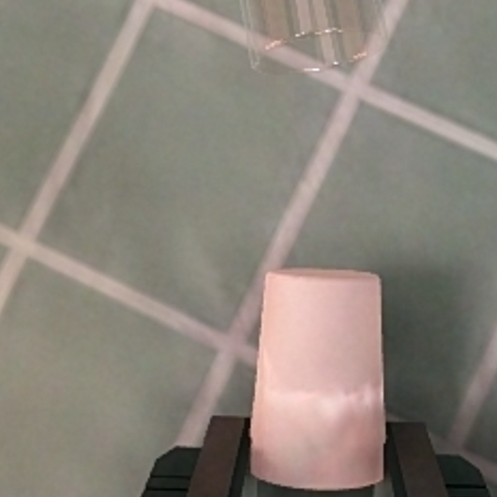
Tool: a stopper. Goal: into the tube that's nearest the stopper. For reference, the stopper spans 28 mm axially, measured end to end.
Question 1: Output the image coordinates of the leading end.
(322, 272)
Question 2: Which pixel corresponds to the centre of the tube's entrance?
(319, 54)
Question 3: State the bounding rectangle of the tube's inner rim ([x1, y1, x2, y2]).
[257, 32, 383, 73]
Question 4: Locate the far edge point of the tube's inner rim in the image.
(321, 70)
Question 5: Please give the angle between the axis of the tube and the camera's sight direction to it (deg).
74.8°
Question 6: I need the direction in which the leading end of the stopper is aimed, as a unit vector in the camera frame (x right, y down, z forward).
[0.03, -1.00, -0.04]
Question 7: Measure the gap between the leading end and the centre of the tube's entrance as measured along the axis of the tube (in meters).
0.0306 m
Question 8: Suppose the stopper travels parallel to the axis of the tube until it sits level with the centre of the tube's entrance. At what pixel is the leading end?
(285, 61)
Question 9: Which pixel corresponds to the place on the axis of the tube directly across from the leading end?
(358, 266)
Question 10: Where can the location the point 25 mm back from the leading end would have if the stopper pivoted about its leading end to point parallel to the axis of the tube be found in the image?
(355, 451)
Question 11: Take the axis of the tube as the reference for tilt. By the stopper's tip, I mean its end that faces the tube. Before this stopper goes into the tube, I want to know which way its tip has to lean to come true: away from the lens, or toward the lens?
Away from the lens
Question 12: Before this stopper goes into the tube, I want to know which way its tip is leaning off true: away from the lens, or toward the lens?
Toward the lens
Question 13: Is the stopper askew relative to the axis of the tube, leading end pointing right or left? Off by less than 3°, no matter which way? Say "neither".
right
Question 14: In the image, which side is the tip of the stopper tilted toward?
Right
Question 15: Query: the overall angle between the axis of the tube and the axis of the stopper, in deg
14.2°
